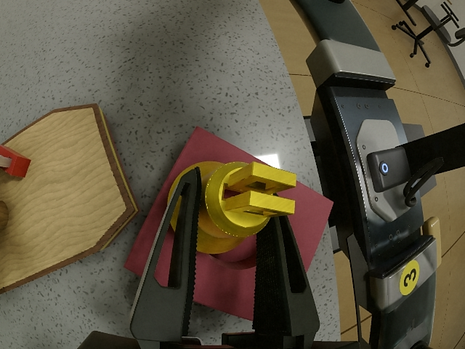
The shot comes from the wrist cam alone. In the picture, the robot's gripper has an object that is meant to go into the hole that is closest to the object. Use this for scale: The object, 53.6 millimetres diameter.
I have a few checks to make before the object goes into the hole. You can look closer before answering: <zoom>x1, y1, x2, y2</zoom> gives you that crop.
<zoom>70, 79, 340, 349</zoom>
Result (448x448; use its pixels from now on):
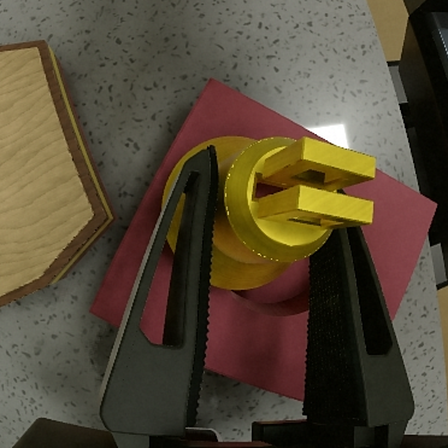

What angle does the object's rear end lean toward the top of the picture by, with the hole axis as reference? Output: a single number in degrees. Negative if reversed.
+4

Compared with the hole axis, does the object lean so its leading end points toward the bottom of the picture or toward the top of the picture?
down

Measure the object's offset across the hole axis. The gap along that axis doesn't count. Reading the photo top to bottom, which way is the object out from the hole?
Toward the top

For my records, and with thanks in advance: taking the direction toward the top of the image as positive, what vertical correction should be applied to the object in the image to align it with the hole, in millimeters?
-12.7 mm

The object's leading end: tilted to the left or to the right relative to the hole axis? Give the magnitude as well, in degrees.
left, 11°

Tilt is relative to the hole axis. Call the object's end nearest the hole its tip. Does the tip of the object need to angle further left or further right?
Further right
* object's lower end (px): (239, 211)
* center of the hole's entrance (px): (284, 246)
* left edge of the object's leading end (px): (161, 208)
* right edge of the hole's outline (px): (350, 244)
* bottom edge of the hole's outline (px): (284, 316)
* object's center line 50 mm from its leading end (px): (313, 189)
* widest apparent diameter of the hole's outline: 142 px
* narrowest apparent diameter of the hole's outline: 137 px
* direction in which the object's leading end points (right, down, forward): [-0.40, 0.23, 0.89]
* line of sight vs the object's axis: 20°
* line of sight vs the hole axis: 15°
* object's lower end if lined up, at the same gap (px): (291, 247)
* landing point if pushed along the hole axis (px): (236, 212)
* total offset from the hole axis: 22.5 mm
